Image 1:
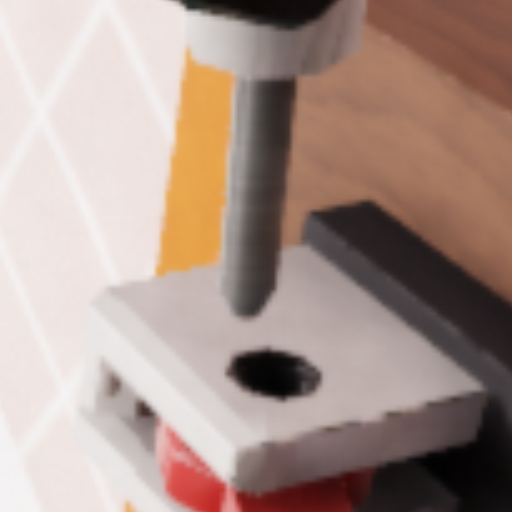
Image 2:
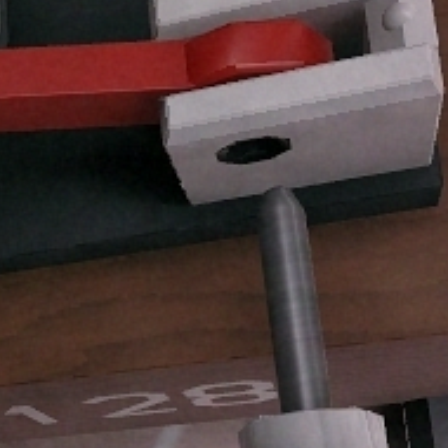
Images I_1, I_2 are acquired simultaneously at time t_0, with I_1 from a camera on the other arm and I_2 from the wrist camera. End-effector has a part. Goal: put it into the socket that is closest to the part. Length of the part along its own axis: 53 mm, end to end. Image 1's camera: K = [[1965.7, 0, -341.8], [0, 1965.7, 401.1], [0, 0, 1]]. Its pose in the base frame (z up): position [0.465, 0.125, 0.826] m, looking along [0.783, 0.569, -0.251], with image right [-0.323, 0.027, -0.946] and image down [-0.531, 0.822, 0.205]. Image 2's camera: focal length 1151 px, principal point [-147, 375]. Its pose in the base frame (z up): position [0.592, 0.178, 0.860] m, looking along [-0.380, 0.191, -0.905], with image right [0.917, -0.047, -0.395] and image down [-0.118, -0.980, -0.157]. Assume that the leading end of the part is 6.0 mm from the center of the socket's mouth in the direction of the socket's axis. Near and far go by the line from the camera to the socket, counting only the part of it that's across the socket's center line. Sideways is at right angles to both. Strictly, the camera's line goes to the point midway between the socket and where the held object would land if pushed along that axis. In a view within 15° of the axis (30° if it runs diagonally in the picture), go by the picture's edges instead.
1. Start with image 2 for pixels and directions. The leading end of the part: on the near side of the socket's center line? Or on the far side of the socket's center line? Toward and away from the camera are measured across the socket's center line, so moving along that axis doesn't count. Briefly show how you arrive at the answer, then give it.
Image 2: leading end at [276, 189], socket at [252, 150]
Image 1: leading end at [244, 313], socket at [274, 374]
Let g be the gap along the axis, d the offset away from image 2's camera, and s the offset to the right in image 2
s ≈ 1.9 mm
In image 2 it looks 4.7 mm out along the axis: 0.94 g + 0.34 d = 4.7
In image 1 it looks -3.4 mm across the axis (right is positive): 0.8 d - 0.6 s = -3.4
Solving: g = 6.0 mm, d = -2.8 mm
Answer: Near side

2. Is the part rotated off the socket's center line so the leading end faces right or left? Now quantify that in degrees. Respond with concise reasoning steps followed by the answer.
Leading end at [276, 189]
20 mm back along its center line: [300, 365]
If it were straight, that would be at [298, 368]
The difference has a component of 2.1 px right
At about 10.19 px/mm, that's 2.1 / 10.19 = 0.2 mm
Its back end leans asin(0.2 / 20) = 1° that way, so its leading end points left
Answer: Left, 1°

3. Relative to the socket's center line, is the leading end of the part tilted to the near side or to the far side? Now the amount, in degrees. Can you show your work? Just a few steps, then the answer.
Leading end at [276, 189]
20 mm back along its center line: [300, 365]
If it were straight, that would be at [298, 368]
The difference has a component of 2.2 px to the near side
At about 1.58 px/mm, that's 2.2 / 1.58 = 1.4 mm
Its back end leans asin(1.4 / 20) = 4° that way, so its leading end points to the far side
Answer: Far side, 4°

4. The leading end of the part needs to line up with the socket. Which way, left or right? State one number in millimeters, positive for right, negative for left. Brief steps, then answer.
Leading end at [276, 189], socket at [252, 150]
Gap along the axis ≈ 6.0 mm
Pushed straight in, it lands at [270, 138]
Its miss has a component of 18.5 px right
Scale that way ≈ 9.6 px/mm
Offset = 18.5 / 9.6 = 1.9 mm
Answer: -1.9
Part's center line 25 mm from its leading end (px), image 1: [267, 55]
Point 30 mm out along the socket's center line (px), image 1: [330, 68]
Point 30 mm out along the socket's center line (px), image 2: [284, 411]
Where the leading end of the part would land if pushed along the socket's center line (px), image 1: [235, 369]
